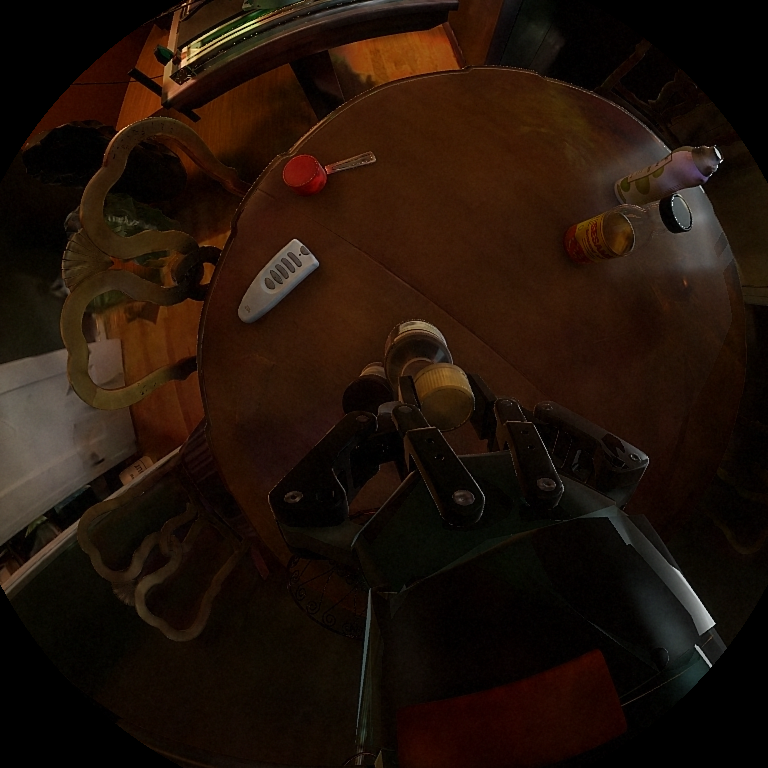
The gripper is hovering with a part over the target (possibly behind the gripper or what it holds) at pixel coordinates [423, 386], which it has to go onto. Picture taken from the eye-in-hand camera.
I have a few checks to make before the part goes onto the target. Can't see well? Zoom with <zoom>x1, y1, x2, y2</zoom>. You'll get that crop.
<zoom>380, 330, 490, 440</zoom>
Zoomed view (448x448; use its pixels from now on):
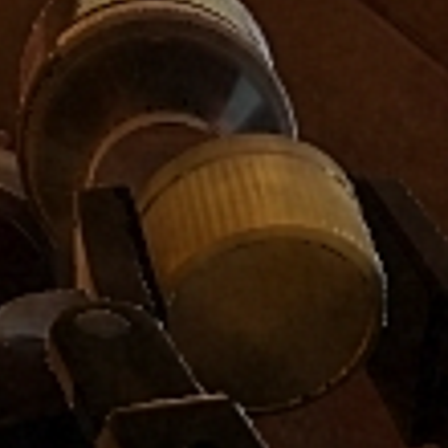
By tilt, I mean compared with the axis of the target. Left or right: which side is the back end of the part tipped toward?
Right
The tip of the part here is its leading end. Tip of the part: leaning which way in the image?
Left
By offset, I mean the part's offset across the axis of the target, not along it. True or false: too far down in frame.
False
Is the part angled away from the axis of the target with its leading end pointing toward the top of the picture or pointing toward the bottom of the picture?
up
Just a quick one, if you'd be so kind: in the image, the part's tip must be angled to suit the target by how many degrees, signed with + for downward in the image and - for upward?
+22°
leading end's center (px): (242, 236)
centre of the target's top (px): (179, 230)
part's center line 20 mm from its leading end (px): (267, 331)
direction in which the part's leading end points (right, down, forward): [-0.01, -0.58, 0.81]
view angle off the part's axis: 38°
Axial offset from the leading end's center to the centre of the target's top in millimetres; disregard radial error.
Can't tell exactly from nearly end-on: probably 10 to 29 mm. A look from the side would settle it.
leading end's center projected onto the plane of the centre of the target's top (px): (232, 214)
